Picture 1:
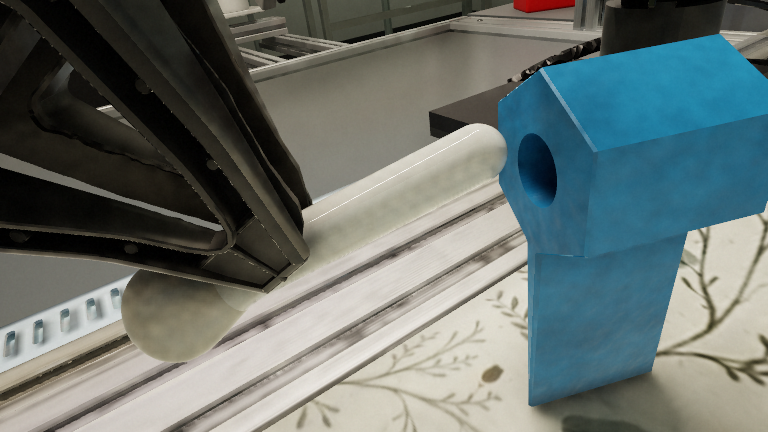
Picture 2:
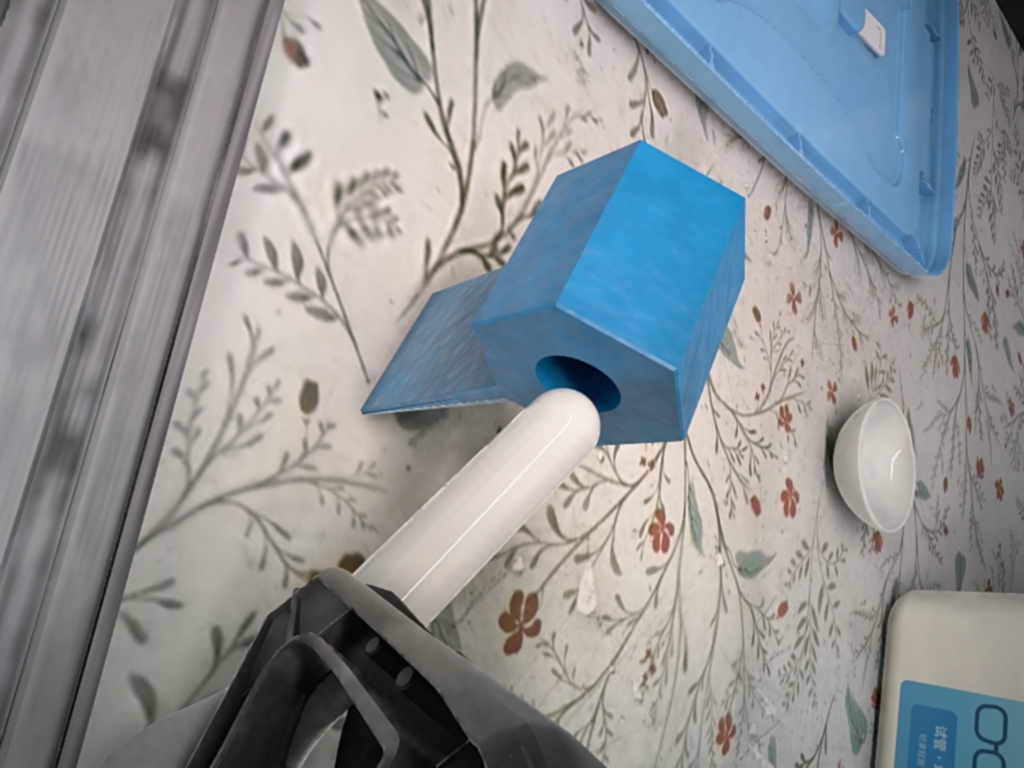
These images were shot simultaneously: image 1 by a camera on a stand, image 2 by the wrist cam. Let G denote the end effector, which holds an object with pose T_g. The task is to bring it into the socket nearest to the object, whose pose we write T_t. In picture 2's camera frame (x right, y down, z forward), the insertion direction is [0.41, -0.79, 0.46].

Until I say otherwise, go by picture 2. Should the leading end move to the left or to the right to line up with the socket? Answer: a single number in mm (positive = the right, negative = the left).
-2.9

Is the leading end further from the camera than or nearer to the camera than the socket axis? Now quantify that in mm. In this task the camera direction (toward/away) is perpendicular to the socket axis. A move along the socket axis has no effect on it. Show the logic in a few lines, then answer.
Picture 2: leading end at (588, 400), socket at (577, 384)
Picture 1: leading end at (504, 139), socket at (535, 171)
Let g be the gap along the axis, d the offset away from picture 2's camera, and s the offset to the right in picture 2
s ≈ 2.9 mm
In picture 2 it looks 1.6 mm out along the axis: 0.87 g + 0.49 d - 0.01 s = 1.6
In picture 1 it looks -8.3 mm across the axis (down is positive): 0.98 d - 0.18 s = -8.3
Solving: g = 6.3 mm, d = -7.9 mm
Answer: 7.9 mm nearer

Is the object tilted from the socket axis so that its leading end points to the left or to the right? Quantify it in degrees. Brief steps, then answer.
Leading end at (588, 400)
30 mm back along its center line: (464, 524)
If it were straight, that would be at (518, 553)
The difference has a component of 61.8 px to the left
At about 6.24 px/mm, that's 61.8 / 6.24 = 9.9 mm
Its tail end leans asin(9.9 / 30) = 19° that way, so its leading end points to the right
Answer: 19 degrees right

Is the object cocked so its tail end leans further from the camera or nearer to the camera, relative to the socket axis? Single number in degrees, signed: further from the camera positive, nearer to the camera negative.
12

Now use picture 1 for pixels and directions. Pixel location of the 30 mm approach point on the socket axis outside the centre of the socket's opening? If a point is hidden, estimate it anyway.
(408, 199)

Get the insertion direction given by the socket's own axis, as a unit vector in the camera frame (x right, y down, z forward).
[0.97, -0.22, 0.13]

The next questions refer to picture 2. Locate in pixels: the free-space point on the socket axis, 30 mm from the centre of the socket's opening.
(511, 524)

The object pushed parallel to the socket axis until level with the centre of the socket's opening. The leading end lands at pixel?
(601, 371)

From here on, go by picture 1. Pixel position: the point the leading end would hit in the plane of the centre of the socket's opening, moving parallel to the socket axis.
(531, 133)
